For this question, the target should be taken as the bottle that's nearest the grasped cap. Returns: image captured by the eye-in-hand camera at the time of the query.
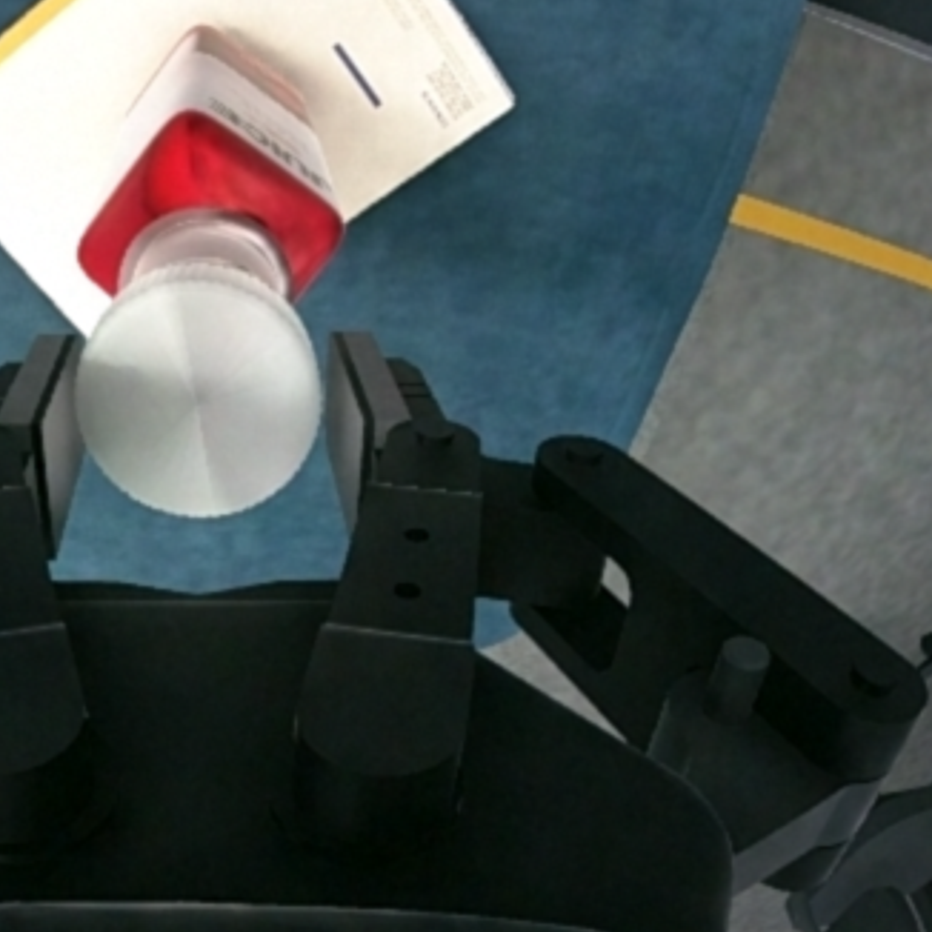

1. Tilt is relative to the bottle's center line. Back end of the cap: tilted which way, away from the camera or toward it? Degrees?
Toward the camera, 16°

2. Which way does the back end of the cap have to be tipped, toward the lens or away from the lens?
Away from the lens

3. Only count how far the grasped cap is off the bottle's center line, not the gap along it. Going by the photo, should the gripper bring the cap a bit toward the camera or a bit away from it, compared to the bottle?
A bit away from the camera, 8.6 mm.

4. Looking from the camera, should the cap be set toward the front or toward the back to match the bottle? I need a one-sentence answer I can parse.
It should be set toward the back.

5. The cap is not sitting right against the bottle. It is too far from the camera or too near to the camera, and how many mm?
Too near to the camera, by 8.6 mm.
